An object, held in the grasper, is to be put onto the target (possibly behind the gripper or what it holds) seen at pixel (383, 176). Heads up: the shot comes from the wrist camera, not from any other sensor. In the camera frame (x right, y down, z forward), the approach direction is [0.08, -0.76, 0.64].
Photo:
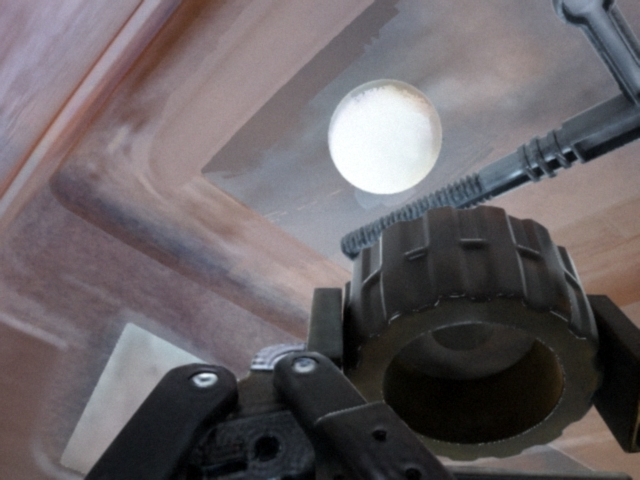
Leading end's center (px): (457, 297)
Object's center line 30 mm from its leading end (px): (470, 383)
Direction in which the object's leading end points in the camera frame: [0.08, -0.58, 0.81]
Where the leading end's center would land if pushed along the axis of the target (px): (449, 193)
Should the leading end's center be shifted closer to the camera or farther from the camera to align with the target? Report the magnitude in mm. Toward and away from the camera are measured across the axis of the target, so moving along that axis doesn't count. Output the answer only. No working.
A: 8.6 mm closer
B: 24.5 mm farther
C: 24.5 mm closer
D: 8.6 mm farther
A
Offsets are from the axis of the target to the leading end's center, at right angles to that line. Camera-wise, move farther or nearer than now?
Nearer
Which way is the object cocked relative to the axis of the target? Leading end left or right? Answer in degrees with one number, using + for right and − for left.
-2
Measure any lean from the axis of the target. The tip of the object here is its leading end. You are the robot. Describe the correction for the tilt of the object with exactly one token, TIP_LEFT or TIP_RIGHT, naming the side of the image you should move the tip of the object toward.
TIP_RIGHT
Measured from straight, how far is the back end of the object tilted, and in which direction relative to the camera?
14°, toward the camera
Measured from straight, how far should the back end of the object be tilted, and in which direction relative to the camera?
14°, away from the camera
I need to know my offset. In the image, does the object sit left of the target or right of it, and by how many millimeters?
Right of it, 19.7 mm
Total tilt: 14 degrees
